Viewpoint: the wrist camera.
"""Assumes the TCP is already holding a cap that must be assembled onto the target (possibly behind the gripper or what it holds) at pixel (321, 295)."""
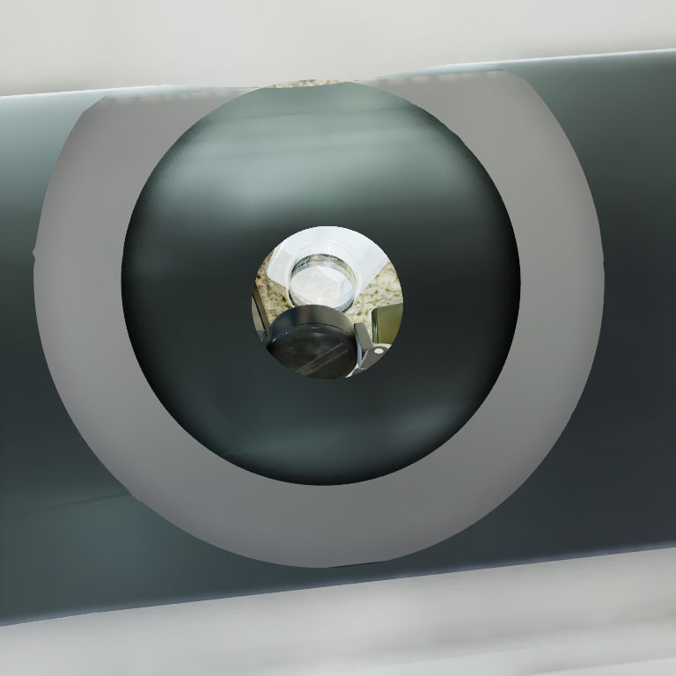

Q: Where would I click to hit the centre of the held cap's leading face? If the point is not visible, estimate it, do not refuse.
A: (312, 337)
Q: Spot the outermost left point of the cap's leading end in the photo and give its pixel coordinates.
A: (267, 334)
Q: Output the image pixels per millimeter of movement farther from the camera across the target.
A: 1.2
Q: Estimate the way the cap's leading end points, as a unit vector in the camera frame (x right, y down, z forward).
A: [-0.08, -0.72, 0.69]
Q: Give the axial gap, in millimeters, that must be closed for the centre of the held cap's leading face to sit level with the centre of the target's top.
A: 35 mm
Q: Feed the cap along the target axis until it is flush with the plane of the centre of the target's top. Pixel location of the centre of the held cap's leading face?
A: (317, 302)
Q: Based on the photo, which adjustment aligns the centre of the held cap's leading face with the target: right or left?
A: Right
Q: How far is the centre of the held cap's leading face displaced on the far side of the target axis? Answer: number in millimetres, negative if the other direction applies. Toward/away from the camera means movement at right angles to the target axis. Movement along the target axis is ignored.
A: 7
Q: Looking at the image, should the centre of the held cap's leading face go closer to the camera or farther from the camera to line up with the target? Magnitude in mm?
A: Closer, 7 mm
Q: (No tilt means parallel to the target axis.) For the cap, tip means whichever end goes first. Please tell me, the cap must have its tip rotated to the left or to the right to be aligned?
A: To the right.
